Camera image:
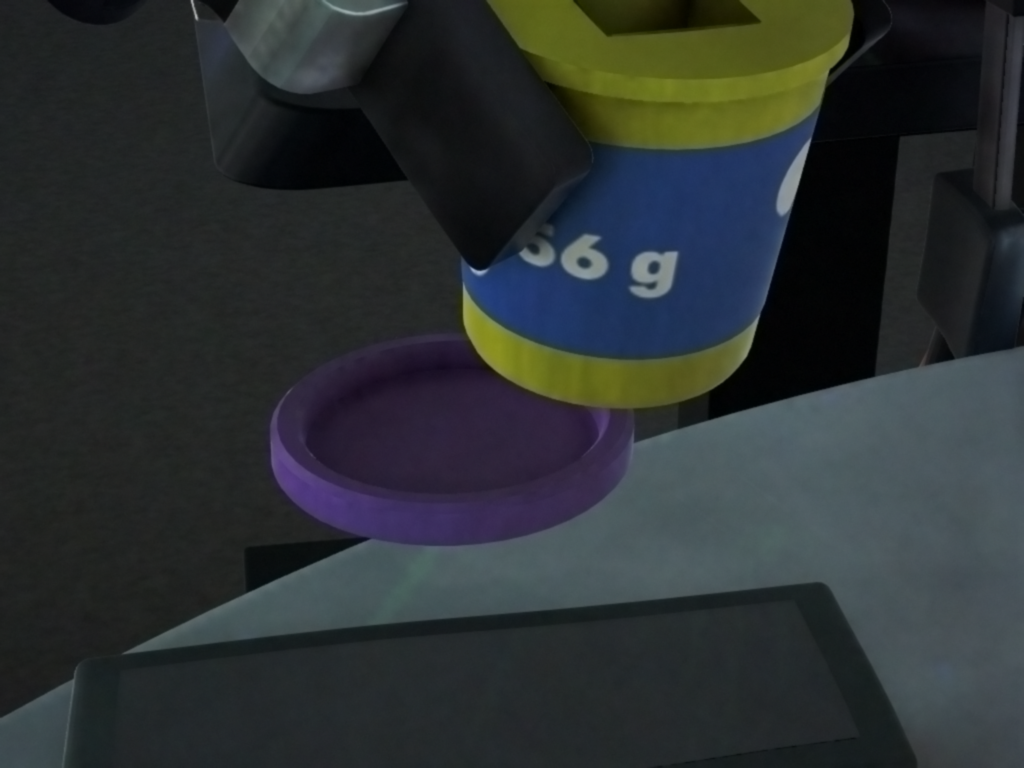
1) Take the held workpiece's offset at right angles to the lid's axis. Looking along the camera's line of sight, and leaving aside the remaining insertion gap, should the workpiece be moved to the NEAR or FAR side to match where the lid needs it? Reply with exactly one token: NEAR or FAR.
FAR
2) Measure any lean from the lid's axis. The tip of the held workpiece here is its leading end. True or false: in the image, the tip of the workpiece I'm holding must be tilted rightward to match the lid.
True
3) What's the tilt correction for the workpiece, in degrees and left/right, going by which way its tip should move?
4° right
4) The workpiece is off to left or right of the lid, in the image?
Right
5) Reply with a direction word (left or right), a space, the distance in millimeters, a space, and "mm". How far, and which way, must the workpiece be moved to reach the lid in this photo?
left 21.1 mm
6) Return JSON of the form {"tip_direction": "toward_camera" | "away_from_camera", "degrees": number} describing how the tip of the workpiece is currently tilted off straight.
{"tip_direction": "away_from_camera", "degrees": 5}
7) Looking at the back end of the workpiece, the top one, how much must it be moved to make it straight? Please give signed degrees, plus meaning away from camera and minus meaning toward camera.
+5°
